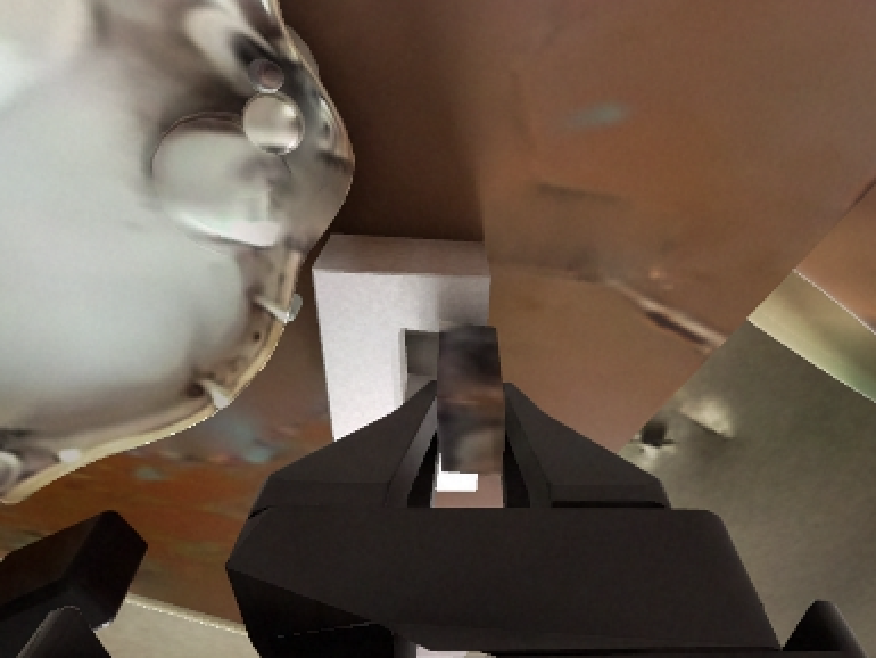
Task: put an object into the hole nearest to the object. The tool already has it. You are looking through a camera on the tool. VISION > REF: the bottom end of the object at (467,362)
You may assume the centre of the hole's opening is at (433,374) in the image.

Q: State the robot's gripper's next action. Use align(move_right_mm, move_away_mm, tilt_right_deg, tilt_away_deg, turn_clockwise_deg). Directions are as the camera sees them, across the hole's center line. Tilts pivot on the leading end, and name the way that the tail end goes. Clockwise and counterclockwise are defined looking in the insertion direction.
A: align(-11.0, 5.0, 0, 2, 0)
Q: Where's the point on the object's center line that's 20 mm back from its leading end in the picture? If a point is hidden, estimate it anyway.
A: (470,394)
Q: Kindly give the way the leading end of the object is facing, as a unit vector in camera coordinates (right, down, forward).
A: [-0.11, -0.53, 0.84]
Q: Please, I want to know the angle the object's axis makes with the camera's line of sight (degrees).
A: 28°
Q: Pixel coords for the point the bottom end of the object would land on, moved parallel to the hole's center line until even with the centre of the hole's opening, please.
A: (467,360)
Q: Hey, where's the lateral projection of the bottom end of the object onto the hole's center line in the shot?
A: (433,375)
